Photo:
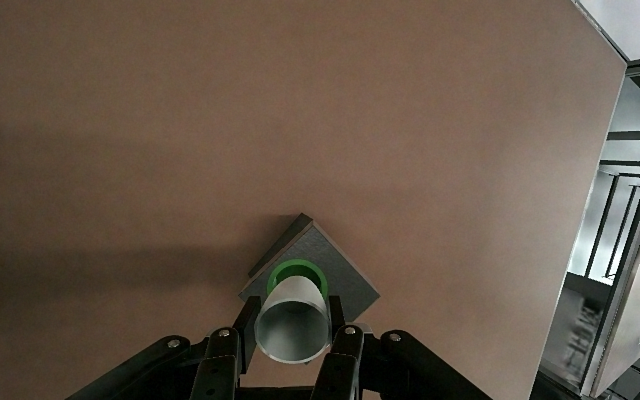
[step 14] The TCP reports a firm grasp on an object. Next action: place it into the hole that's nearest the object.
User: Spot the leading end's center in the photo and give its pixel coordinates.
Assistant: (297, 292)
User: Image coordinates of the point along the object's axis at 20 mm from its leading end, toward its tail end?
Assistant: (295, 312)
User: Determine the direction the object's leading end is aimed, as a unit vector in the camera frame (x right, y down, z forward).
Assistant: [-0.02, -0.24, 0.97]
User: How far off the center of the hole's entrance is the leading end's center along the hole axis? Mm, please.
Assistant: 36.5 mm
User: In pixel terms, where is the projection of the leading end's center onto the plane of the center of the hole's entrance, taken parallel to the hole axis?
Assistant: (300, 275)
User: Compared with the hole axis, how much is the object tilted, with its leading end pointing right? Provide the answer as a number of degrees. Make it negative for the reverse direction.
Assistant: -2
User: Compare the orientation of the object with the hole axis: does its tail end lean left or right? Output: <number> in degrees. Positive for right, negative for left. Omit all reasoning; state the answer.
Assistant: 2
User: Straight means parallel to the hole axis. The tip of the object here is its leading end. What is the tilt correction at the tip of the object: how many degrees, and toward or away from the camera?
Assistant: 12° away from the camera
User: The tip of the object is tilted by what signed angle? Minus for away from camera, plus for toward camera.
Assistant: +12°
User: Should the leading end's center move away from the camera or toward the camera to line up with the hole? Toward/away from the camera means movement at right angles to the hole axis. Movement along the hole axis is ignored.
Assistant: Away
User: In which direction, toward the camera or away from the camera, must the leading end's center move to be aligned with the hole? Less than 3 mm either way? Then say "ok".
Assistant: Away
